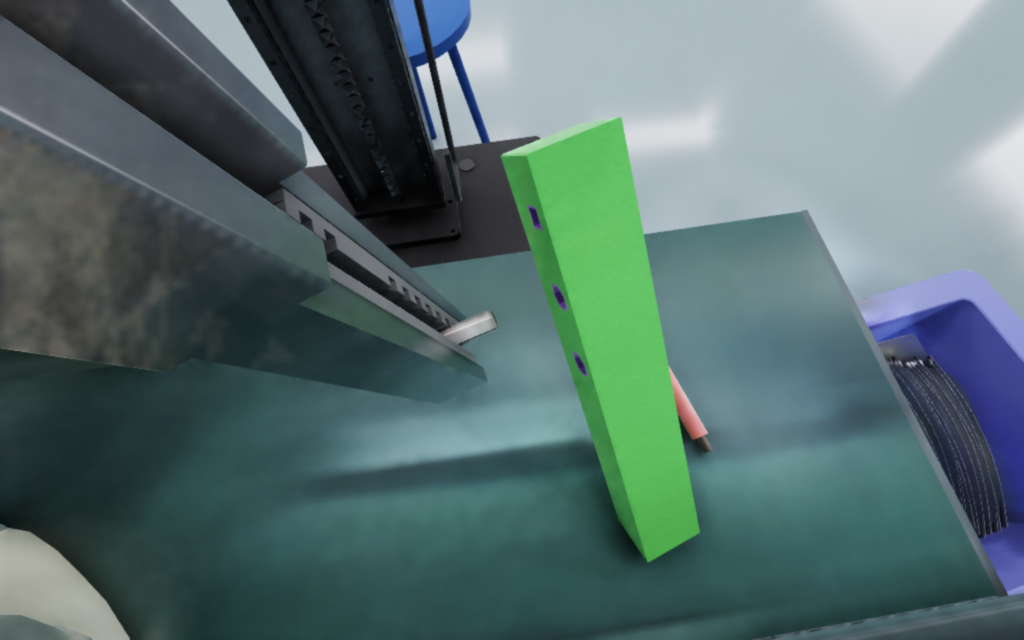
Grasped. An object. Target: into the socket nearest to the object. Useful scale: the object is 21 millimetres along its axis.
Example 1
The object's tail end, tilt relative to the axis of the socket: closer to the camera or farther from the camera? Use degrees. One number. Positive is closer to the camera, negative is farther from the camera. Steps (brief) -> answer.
If it were straight, the object would be seen about 84° from end-on
It's seen about 95° from end-on
Its tail end leans 95 - 84 = 11° farther from the camera, so its leading end points closer to the camera
Final answer: -11
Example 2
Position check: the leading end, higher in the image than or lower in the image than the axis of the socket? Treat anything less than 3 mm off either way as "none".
none
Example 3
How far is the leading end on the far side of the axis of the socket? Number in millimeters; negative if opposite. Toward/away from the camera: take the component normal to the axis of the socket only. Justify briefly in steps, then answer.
Leading end at (494, 318), socket at (559, 297)
Gap along the axis ≈ 13.2 mm
Pushed straight in, it lands at (552, 292)
Its miss has a component of 4.0 px farther from the camera
Scale that way ≈ 1.28 px/mm
Offset = 4.0 / 1.28 = 3.1 mm
Final answer: 3.1
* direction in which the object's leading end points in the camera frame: [0.92, -0.39, -0.06]
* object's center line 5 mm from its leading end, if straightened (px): (472, 328)
